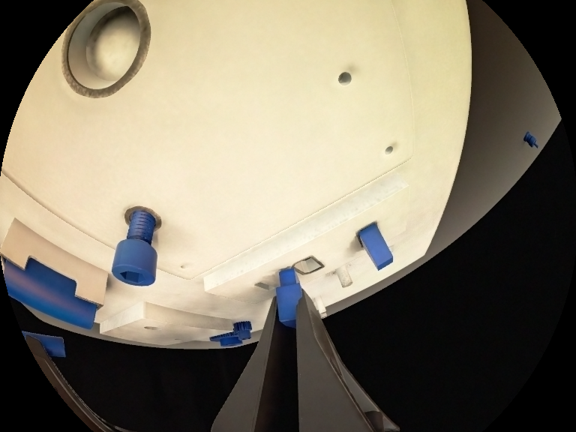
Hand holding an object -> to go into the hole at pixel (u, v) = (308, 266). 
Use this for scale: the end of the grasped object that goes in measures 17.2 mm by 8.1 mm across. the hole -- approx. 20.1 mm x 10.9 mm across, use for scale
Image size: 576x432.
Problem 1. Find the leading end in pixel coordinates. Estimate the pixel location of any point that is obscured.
x=289, y=276

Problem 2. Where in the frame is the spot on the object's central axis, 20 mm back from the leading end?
x=295, y=312

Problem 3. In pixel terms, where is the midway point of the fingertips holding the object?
x=294, y=298

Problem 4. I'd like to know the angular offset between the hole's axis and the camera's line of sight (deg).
68°

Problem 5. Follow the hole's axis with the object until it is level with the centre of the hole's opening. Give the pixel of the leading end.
x=288, y=271

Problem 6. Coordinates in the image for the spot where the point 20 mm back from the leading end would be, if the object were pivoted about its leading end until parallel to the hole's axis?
x=300, y=312

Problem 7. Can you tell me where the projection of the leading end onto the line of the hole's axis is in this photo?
x=309, y=271

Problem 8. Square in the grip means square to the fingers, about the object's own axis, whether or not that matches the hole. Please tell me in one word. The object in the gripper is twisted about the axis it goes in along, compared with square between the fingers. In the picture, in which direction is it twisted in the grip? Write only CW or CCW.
CW

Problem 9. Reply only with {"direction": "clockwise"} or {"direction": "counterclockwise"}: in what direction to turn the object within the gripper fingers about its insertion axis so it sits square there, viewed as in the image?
{"direction": "counterclockwise"}

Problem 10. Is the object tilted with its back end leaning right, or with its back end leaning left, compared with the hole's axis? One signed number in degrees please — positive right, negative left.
-7

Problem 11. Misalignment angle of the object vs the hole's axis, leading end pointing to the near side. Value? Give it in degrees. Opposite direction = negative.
-6

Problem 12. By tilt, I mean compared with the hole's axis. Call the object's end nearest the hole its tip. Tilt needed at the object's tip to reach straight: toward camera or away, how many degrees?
Toward, 6°

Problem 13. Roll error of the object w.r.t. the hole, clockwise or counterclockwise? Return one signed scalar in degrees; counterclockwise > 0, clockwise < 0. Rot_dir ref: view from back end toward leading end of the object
-16

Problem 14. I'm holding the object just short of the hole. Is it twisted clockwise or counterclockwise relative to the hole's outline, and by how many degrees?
Clockwise, 16 degrees.

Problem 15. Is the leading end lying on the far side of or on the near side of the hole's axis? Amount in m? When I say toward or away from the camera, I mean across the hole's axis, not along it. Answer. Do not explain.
near side, 0.0019 m

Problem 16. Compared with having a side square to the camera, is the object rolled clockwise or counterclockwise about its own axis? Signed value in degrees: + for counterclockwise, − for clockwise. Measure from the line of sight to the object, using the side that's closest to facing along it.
9
